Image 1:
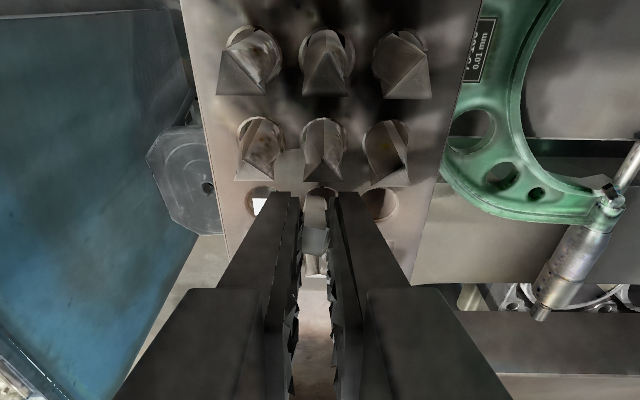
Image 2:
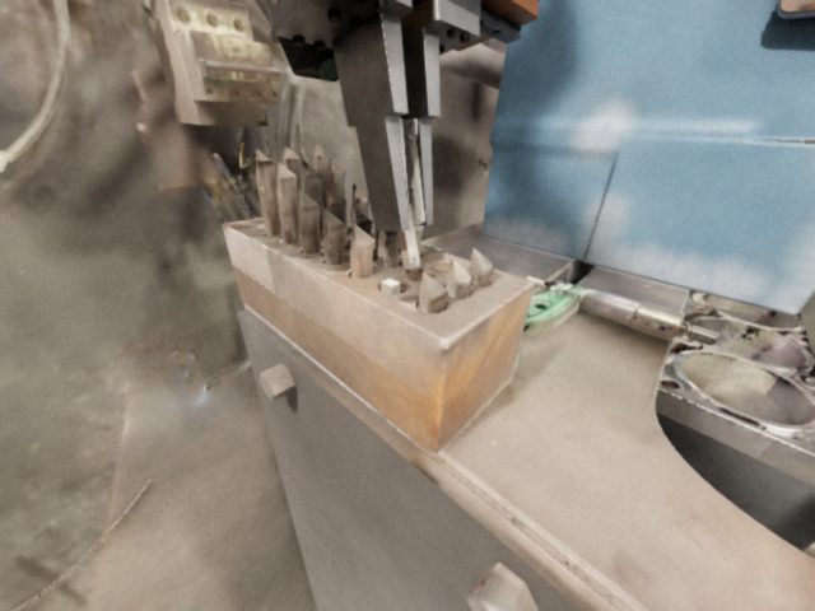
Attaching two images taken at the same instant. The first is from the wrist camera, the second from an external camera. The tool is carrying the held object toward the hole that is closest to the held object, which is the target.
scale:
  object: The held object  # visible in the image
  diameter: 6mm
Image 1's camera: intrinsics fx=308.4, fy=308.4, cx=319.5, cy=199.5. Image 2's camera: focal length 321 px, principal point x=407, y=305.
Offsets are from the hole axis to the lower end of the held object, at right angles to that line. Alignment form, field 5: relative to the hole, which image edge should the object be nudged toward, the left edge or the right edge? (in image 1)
Right edge

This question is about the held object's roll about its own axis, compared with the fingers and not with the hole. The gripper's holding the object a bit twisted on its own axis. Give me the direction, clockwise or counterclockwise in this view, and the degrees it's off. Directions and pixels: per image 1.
Clockwise, 13°

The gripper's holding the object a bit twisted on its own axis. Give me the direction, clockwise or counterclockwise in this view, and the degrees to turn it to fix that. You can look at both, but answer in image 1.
Counterclockwise, 13°

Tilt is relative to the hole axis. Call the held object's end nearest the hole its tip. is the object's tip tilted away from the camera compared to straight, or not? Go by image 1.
yes

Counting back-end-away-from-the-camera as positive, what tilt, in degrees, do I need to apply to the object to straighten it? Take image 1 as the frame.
17 degrees

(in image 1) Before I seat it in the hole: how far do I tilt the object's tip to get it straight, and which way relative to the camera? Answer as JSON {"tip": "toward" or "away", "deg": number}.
{"tip": "toward", "deg": 17}

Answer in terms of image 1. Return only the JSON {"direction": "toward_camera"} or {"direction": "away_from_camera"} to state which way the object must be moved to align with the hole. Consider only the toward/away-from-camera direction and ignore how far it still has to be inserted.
{"direction": "away_from_camera"}

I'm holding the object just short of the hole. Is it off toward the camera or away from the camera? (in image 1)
It's off toward the camera.

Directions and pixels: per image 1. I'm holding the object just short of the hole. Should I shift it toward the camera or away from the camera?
I should shift it away from the camera.
